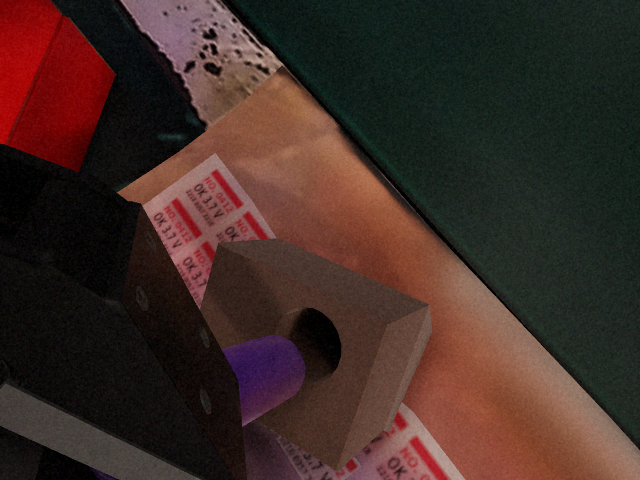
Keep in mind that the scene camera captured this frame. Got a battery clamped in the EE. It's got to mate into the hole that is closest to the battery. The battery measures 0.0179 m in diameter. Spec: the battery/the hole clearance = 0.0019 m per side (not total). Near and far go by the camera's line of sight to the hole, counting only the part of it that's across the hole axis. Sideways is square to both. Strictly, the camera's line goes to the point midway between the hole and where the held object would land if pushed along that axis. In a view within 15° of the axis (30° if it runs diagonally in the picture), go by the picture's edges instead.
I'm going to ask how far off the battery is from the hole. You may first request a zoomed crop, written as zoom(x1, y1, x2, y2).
zoom(200, 250, 400, 450)
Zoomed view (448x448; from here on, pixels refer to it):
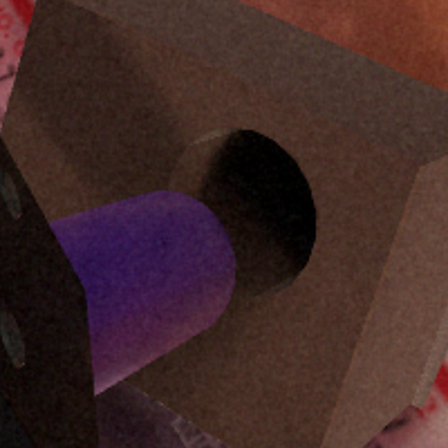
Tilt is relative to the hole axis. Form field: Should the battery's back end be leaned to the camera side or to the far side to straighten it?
The back end should be leaned 10° to the far side.
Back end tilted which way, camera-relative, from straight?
Toward the camera.
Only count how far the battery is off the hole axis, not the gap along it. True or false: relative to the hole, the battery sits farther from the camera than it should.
True
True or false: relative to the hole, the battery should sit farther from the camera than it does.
False
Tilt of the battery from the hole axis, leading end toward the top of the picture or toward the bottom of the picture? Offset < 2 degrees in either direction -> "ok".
ok
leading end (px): (170,263)
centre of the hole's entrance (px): (238,213)
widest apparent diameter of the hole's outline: 173 px
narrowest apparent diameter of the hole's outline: 145 px
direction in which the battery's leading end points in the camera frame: [0.33, 0.04, 0.94]
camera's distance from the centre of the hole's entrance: 16.2 cm
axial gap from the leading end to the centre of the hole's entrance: 8.7 mm
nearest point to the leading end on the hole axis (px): (203,228)
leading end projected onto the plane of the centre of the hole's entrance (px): (206,247)
